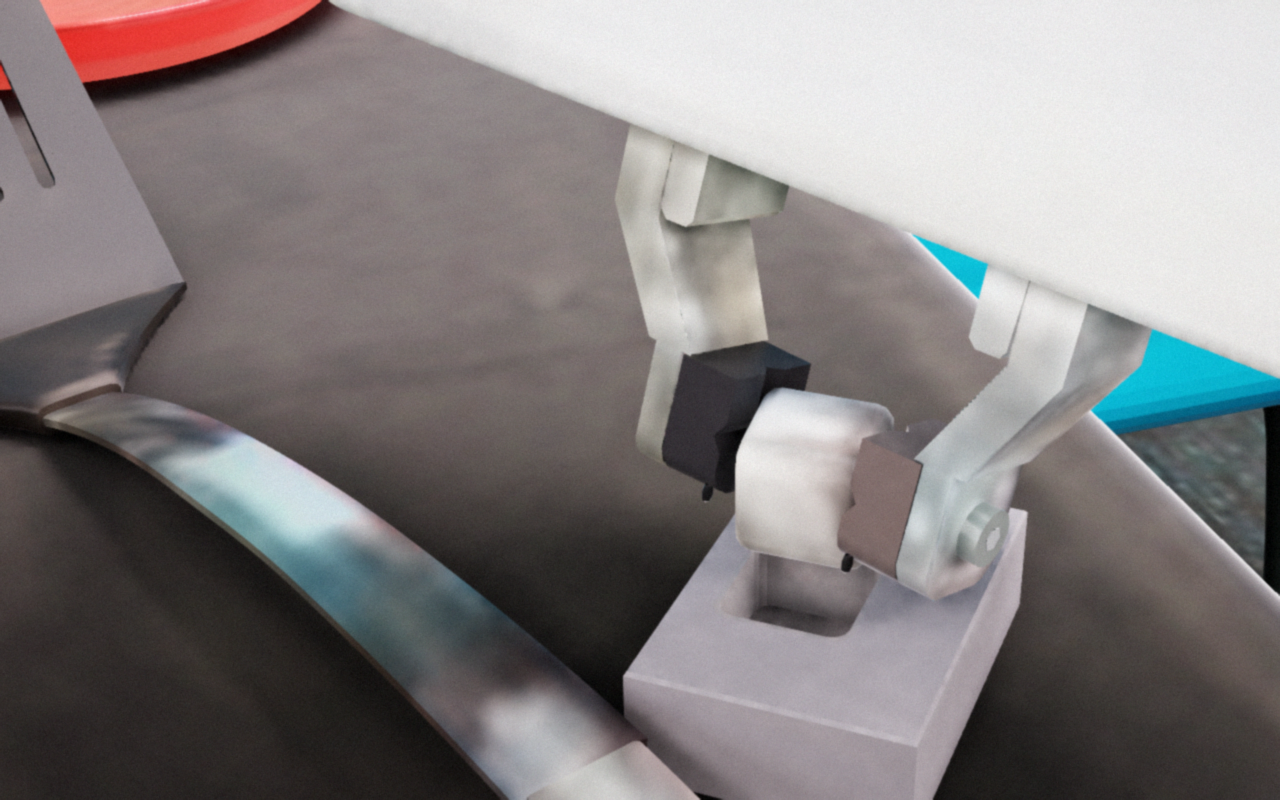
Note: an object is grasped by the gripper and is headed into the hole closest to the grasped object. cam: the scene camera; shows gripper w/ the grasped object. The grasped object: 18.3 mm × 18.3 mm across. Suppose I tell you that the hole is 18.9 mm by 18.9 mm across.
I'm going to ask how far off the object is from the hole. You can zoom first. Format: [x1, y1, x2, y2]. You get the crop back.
[690, 360, 1080, 750]
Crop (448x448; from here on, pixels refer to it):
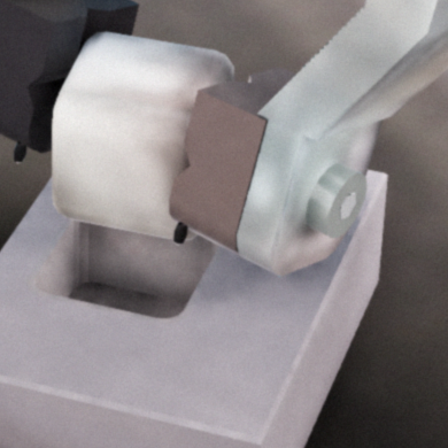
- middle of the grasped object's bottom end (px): [141, 196]
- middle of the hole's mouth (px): [126, 263]
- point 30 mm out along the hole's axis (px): [132, 51]
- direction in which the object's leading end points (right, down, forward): [0.03, 0.82, 0.57]
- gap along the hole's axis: 10.8 mm
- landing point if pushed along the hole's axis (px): [139, 270]
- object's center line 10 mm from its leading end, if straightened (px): [143, 125]
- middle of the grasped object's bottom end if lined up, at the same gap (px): [128, 189]
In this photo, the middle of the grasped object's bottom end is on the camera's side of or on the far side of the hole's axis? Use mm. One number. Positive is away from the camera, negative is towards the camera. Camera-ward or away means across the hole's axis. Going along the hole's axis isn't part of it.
-1.4
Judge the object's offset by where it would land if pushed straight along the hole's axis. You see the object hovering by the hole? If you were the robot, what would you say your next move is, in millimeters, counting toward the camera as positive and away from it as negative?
-1.4 mm
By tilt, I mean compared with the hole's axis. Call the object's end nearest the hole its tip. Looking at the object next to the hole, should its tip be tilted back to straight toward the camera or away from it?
Its tip should be tilted back toward the camera.
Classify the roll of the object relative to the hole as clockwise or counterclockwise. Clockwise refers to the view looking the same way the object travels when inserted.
counterclockwise
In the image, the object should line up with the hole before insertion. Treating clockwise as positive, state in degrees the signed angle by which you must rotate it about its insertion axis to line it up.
+4°
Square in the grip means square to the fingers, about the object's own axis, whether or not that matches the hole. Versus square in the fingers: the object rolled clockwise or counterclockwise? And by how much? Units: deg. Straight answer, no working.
22 degrees counterclockwise
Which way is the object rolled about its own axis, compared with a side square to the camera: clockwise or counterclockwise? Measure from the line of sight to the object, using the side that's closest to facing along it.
clockwise
